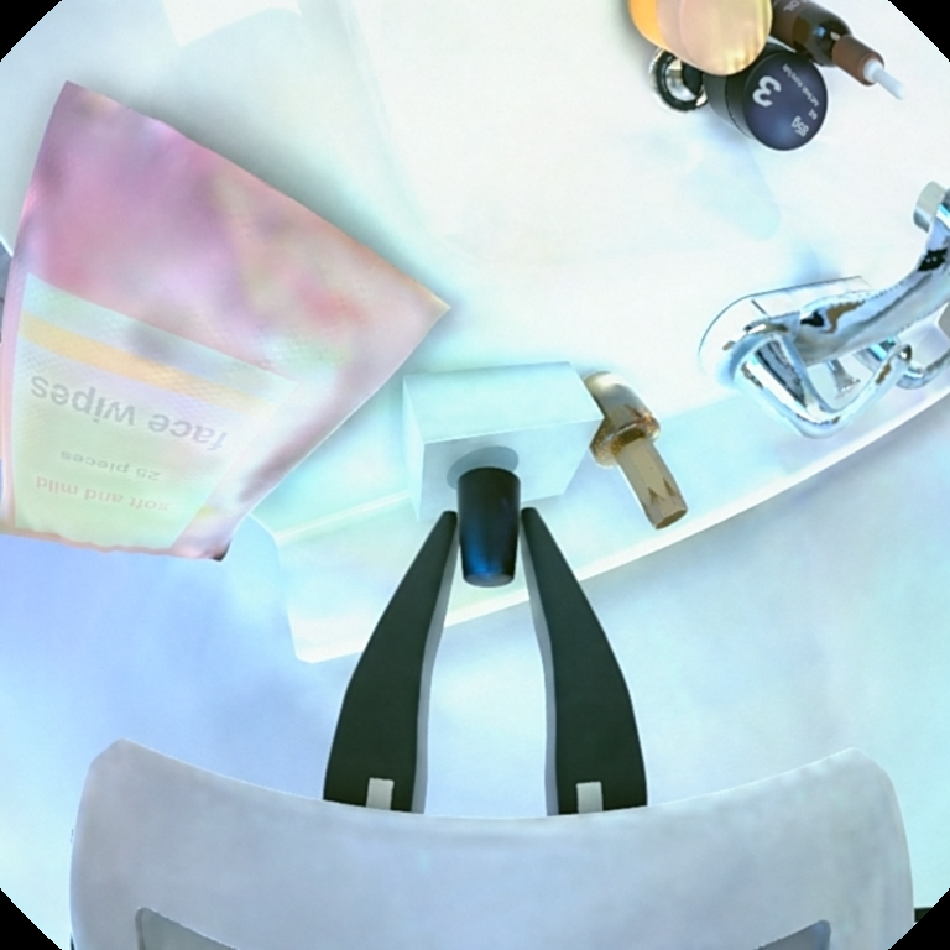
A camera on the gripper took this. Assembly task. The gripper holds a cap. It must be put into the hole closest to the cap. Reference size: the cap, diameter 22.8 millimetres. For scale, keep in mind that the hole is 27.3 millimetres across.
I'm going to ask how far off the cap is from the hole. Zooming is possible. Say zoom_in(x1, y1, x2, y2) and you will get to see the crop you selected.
zoom_in(380, 350, 620, 590)
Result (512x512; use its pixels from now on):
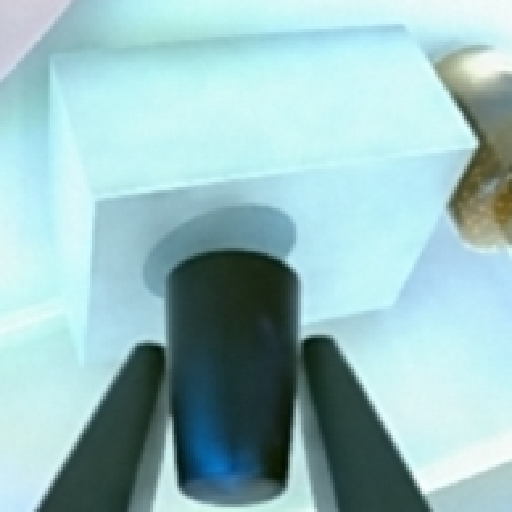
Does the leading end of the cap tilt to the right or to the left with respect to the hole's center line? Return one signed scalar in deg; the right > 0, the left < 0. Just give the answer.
17
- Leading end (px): (232, 285)
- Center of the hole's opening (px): (220, 256)
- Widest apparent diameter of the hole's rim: 162 px
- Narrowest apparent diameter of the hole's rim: 85 px
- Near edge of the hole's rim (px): (204, 213)
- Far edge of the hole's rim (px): (234, 293)
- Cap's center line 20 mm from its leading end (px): (232, 395)
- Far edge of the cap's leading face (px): (244, 319)
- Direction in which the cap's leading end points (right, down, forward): [0.01, -0.84, 0.55]
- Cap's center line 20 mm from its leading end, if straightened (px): (272, 390)
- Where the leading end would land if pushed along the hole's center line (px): (221, 255)
